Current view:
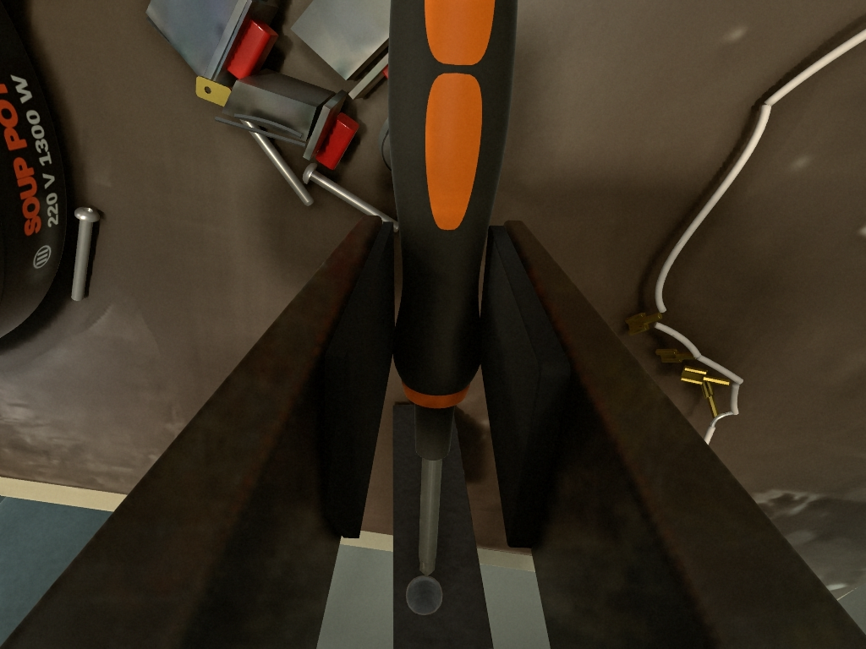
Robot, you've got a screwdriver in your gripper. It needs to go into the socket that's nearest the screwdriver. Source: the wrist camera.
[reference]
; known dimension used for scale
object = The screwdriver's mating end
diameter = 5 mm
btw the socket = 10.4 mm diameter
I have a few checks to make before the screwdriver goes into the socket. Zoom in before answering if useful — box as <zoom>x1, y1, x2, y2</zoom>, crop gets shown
<zoom>350, 500, 480, 630</zoom>
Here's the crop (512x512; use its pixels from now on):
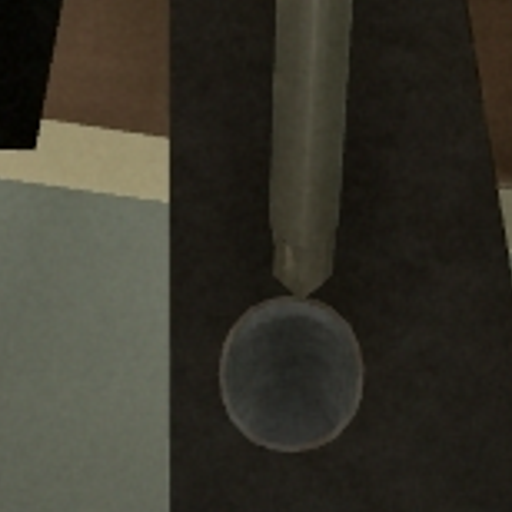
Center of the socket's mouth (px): (291, 371)
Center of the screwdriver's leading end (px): (300, 292)
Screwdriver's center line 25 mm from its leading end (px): (312, 47)
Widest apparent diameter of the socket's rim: 144 px
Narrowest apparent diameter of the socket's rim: 133 px
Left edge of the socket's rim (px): (224, 367)
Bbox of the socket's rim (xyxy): [224, 301, 358, 445]
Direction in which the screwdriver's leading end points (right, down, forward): [-0.04, 0.91, 0.42]
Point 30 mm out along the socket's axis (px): (301, 156)
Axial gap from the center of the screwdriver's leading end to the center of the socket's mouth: 12.3 mm
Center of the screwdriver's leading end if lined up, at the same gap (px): (295, 290)
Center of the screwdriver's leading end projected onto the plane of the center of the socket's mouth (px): (296, 373)
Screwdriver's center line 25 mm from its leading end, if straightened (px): (309, 97)
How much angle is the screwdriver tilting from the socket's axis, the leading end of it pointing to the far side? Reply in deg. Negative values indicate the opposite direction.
-9
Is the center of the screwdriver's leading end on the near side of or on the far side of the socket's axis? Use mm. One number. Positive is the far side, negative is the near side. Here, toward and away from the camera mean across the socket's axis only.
-0.1
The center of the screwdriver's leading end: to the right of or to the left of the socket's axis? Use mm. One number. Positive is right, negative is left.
0.4
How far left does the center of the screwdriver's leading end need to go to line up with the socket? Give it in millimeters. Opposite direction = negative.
0.4
